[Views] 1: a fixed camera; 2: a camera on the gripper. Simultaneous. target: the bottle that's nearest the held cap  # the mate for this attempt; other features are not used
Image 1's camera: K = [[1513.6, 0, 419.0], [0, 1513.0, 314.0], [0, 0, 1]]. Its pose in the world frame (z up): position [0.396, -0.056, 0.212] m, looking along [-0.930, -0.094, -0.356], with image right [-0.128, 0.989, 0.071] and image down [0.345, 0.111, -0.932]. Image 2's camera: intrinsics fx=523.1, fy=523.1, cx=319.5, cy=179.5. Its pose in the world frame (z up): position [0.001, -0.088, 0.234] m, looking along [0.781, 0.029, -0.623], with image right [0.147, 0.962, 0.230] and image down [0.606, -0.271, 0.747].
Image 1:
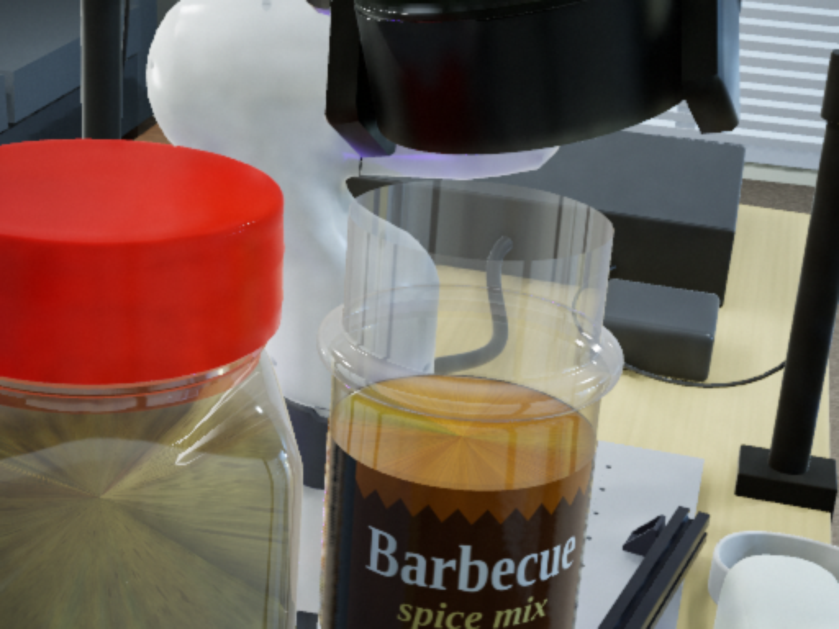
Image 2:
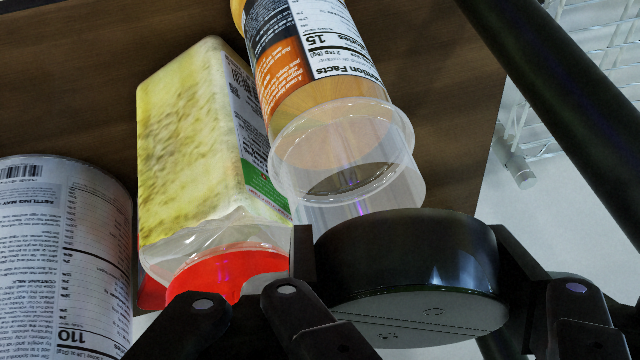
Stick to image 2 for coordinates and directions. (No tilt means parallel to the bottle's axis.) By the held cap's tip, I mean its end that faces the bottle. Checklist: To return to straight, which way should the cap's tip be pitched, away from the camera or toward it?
The tip should be pitched 4° away from the camera.

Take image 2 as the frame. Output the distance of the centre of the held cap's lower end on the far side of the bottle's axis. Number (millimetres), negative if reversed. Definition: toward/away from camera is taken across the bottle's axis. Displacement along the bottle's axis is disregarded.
-2

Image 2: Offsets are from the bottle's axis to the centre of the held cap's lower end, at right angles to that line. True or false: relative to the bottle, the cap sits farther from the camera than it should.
False

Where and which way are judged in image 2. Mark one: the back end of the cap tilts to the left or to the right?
left

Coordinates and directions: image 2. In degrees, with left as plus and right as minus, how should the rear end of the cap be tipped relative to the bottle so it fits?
-14°
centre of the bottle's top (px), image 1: (472, 329)
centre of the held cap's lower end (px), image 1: (536, 96)
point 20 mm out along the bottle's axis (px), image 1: (481, 222)
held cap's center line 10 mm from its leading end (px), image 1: (528, 39)
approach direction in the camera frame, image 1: [-0.07, 0.93, 0.36]
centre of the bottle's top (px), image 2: (344, 163)
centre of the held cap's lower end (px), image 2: (402, 250)
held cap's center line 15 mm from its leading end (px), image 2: (407, 298)
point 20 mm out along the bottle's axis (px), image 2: (360, 206)
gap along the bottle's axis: 42 mm
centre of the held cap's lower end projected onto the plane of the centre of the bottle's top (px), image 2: (363, 152)
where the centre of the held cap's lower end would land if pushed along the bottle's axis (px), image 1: (513, 327)
